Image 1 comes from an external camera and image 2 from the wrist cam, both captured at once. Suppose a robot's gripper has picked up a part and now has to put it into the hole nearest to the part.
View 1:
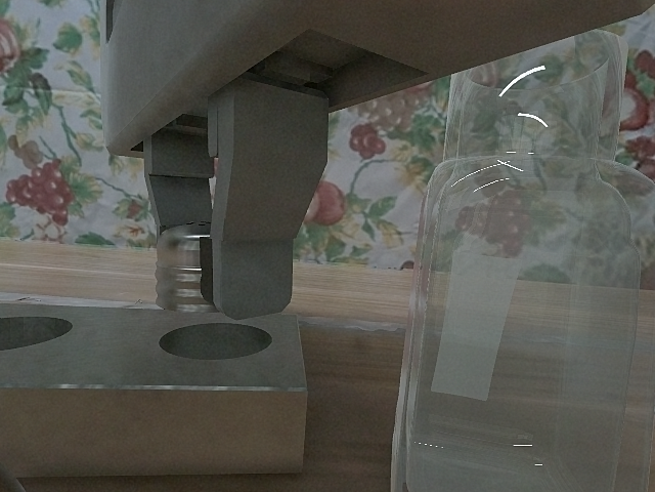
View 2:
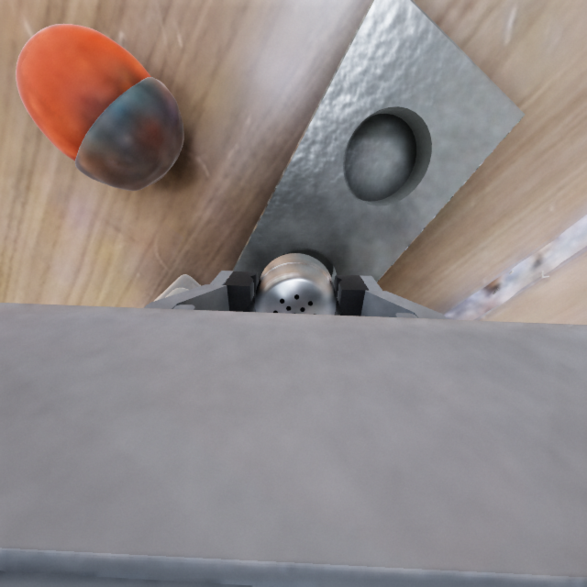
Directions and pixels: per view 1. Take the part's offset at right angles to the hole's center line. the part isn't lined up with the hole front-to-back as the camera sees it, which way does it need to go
back, away from the camera
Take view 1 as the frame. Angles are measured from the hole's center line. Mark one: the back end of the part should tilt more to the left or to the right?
right
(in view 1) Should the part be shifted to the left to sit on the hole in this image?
No
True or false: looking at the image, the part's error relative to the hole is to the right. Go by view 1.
False
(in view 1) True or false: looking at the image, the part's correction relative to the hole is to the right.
True
